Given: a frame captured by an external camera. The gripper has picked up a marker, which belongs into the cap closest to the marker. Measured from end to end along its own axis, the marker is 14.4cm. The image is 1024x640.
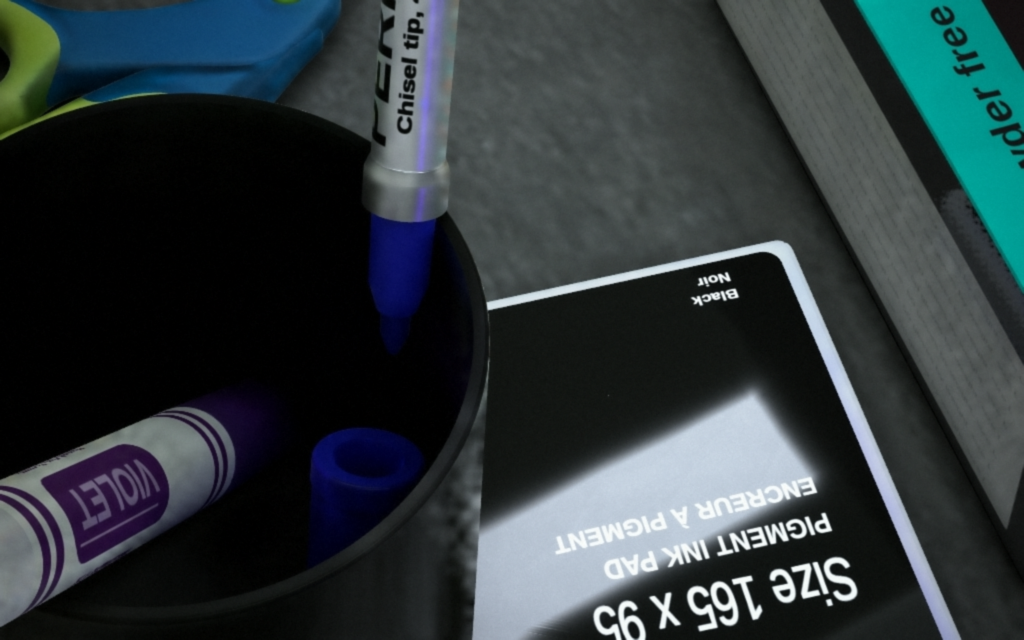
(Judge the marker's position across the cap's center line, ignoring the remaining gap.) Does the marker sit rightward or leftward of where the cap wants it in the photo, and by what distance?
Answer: Rightward, 2.0 mm

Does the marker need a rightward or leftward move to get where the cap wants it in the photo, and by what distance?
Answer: Leftward, 2.0 mm

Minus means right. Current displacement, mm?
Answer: -2.0 mm

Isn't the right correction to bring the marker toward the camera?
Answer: Yes

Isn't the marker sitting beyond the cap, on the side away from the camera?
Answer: Yes
